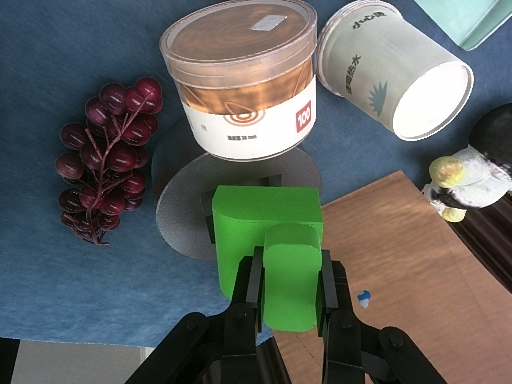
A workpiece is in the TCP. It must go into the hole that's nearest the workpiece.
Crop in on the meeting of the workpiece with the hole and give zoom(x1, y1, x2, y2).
zoom(140, 70, 380, 310)
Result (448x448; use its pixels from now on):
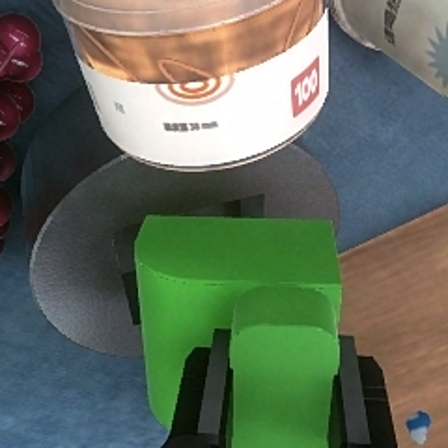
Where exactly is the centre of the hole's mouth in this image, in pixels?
(194, 263)
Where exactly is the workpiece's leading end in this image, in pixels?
(238, 294)
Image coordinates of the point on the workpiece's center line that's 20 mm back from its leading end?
(233, 329)
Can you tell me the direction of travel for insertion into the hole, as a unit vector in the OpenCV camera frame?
[-0.28, -0.67, 0.68]
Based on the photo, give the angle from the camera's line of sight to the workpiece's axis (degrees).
34
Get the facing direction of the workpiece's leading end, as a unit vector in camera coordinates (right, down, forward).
[0.10, -0.46, 0.88]
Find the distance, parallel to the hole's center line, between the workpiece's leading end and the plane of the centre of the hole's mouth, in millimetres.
40.4 mm
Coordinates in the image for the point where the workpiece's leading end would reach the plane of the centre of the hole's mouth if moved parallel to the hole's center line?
(206, 218)
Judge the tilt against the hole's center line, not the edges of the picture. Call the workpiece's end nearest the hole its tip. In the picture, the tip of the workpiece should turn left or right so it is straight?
left
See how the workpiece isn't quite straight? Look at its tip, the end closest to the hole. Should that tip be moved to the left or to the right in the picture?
Left
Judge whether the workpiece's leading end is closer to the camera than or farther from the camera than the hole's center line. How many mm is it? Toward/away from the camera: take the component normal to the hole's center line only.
23.0 mm closer
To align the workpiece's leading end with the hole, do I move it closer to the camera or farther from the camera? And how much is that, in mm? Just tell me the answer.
23.0 mm farther
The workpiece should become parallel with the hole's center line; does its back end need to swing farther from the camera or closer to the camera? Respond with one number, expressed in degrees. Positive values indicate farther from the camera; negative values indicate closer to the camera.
+23
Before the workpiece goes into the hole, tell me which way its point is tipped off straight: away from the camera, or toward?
Away
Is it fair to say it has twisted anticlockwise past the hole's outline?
No
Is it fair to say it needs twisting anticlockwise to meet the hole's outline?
Yes
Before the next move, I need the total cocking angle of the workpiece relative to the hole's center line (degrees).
28
